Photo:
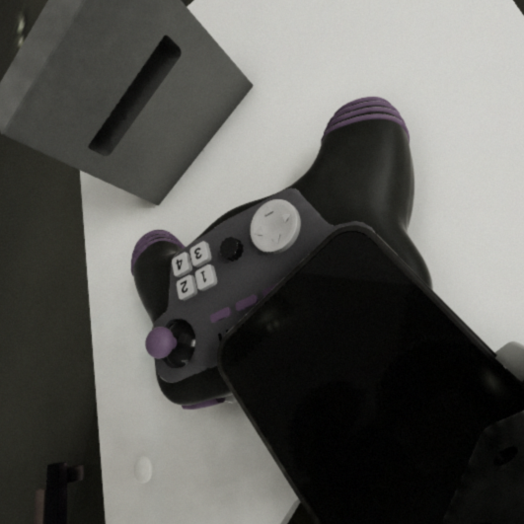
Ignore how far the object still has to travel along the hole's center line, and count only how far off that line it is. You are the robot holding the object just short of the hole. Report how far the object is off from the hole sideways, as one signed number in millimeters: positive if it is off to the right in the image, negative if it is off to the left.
-1.6 mm
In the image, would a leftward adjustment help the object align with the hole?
No
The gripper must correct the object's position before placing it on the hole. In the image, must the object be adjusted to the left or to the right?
To the right
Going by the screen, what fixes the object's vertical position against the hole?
Bring it lower
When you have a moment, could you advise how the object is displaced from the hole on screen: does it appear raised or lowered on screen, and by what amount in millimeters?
Raised, 2.6 mm
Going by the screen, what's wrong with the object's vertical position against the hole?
It's high
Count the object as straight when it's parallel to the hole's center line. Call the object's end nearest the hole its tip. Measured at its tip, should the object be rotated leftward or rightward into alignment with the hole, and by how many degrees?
Rightward, 2°
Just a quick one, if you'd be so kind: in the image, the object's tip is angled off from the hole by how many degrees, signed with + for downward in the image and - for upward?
-6°
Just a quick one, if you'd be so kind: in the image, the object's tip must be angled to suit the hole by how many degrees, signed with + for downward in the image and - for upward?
+6°
